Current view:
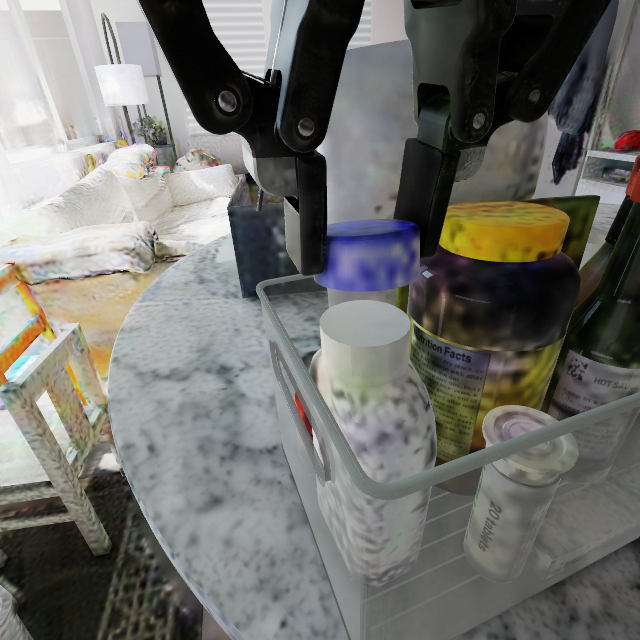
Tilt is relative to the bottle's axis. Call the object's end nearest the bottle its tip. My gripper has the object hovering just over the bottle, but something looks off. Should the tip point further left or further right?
Further left.
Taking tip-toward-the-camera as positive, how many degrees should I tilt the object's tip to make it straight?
-7 degrees
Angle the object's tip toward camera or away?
away
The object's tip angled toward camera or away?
toward
